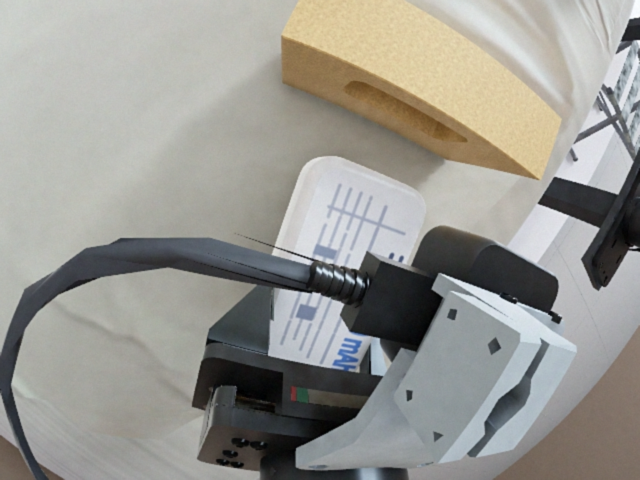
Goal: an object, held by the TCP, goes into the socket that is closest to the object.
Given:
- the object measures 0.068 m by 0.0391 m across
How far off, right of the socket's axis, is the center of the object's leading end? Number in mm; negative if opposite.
-4.5
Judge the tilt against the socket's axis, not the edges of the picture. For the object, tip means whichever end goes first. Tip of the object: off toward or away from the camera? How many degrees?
Away, 4.6°
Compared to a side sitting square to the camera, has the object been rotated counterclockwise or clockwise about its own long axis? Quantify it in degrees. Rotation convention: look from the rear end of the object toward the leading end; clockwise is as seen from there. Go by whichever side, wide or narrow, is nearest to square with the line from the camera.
19.4 deg clockwise
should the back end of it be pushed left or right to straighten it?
left
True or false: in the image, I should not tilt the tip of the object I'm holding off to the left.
True
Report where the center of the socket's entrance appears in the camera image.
(404, 113)
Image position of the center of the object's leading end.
(370, 171)
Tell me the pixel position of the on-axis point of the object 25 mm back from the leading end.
(354, 214)
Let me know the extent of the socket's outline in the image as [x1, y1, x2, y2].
[339, 77, 473, 143]
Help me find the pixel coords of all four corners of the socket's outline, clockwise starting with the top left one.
(339, 90), (355, 77), (473, 143), (438, 140)
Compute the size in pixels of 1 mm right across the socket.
1.9
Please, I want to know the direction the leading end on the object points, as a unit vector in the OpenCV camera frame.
[0.34, -0.92, -0.17]
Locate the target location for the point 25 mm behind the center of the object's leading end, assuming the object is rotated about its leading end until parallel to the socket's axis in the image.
(352, 213)
